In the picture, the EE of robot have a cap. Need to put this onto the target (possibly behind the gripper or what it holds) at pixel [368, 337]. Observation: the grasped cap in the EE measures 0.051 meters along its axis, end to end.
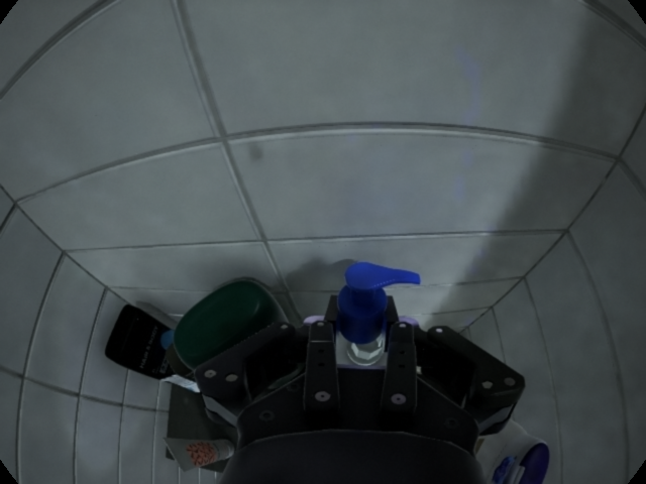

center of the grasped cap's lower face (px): (361, 324)
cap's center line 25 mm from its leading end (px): (362, 303)
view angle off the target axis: 16 deg
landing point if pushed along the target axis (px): (359, 334)
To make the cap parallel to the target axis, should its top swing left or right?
right
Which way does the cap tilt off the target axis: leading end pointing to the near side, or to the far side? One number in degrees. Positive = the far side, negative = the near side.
-13
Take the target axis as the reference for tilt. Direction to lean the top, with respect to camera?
Toward the camera.
